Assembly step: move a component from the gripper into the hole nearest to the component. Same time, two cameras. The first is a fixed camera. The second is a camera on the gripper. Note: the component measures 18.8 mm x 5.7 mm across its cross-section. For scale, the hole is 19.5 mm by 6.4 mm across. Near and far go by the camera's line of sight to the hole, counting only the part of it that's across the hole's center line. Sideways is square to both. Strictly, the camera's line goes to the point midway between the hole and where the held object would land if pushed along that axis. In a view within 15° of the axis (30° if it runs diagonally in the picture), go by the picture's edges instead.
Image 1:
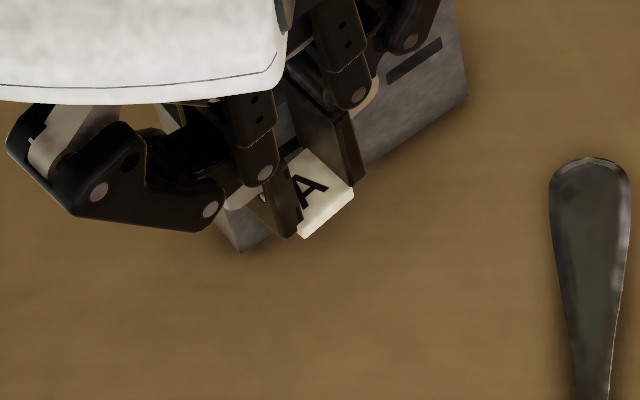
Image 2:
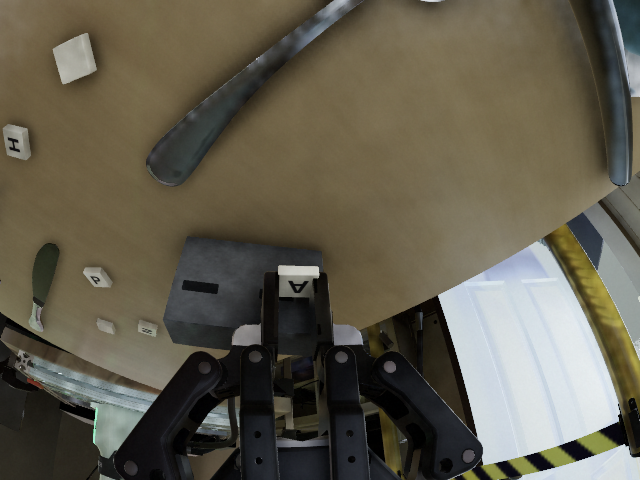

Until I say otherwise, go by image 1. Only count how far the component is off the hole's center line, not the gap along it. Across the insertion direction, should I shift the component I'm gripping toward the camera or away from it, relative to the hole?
I should shift it away from the camera.
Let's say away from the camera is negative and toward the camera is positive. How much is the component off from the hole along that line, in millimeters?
+4.3 mm
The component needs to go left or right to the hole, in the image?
Right
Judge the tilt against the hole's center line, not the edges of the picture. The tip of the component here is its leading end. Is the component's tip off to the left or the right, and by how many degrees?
The left, 6°
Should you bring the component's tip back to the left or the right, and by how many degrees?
The right, 6°
